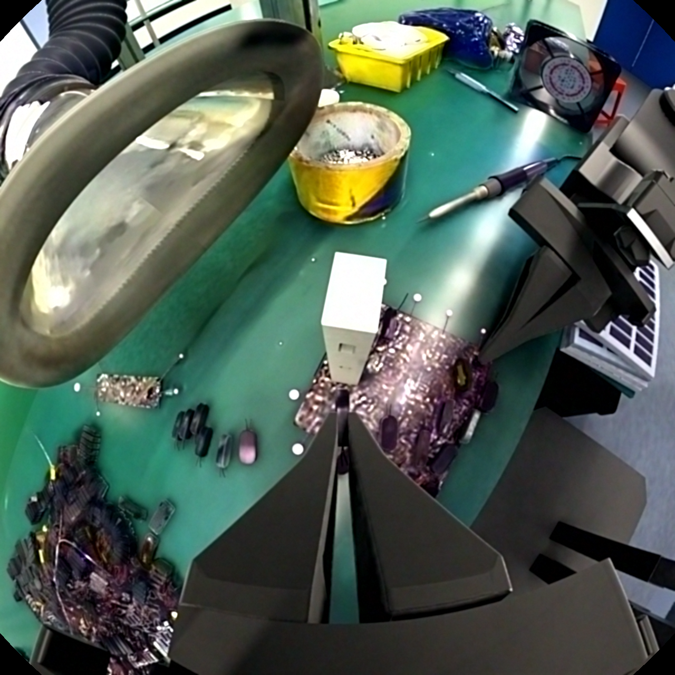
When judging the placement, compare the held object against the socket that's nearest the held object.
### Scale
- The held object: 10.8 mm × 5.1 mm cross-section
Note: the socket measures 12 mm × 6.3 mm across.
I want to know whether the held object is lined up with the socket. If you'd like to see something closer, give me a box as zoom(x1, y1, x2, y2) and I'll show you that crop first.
zoom(250, 300, 420, 470)
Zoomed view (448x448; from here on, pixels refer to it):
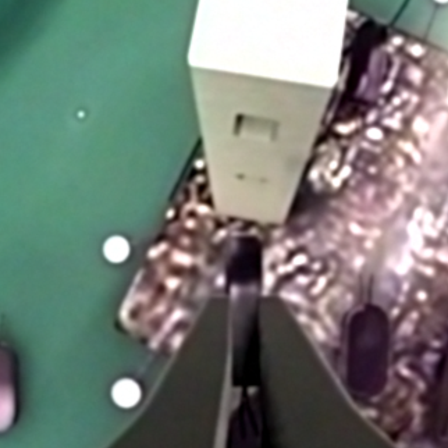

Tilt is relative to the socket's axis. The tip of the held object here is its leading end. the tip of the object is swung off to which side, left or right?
left

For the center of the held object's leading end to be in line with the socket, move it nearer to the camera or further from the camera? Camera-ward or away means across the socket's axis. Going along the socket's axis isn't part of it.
nearer

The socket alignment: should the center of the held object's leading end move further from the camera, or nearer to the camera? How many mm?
nearer, 8.2 mm

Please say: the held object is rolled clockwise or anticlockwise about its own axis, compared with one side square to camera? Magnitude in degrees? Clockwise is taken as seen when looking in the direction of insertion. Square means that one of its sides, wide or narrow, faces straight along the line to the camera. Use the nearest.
0 degrees
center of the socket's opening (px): [255, 128]
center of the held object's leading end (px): [243, 233]
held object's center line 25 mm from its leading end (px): [245, 411]
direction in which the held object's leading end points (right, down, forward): [-0.01, -0.96, 0.29]
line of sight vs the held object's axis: 83 degrees
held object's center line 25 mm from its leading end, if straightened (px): [213, 409]
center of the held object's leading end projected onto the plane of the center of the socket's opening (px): [258, 143]
